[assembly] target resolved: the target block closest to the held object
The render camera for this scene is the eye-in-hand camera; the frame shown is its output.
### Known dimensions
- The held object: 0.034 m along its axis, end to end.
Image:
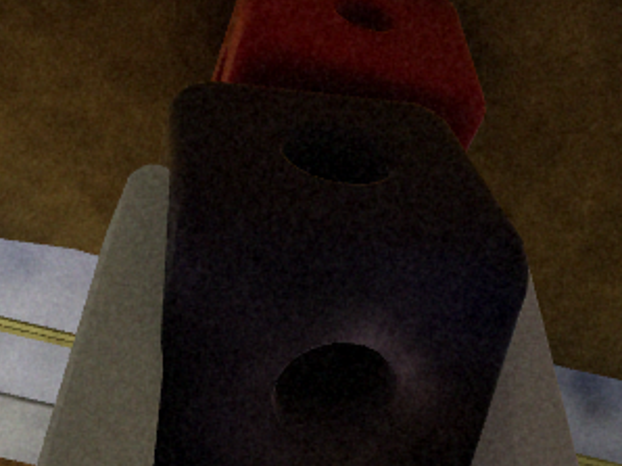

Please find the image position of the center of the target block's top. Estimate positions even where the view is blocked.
[327, 176]

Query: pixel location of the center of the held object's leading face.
[284, 204]

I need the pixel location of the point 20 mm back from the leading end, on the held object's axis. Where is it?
[310, 302]

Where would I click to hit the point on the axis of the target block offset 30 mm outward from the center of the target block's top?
[330, 347]

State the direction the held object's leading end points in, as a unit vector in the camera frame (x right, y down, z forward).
[-0.12, -0.38, 0.92]

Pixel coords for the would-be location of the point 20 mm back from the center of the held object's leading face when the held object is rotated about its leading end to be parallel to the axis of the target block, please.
[279, 317]

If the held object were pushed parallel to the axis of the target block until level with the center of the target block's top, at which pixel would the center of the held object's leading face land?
[286, 180]

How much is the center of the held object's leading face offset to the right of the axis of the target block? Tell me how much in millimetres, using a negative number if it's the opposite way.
-5.5

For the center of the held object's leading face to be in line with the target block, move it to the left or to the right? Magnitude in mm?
5.5 mm right

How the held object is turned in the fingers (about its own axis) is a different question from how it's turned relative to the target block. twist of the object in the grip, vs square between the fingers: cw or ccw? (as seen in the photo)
ccw

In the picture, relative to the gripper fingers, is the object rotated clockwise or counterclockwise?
It's rotated counterclockwise.

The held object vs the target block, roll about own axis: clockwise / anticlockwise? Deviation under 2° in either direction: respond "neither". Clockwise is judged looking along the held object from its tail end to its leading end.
anticlockwise

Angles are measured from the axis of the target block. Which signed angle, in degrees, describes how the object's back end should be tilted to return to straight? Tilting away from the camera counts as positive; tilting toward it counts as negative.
+6°

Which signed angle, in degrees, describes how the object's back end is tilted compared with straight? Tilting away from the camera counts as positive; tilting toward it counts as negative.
-6°

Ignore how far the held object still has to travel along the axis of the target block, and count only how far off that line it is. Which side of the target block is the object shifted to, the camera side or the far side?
The far side, 0.8 mm.
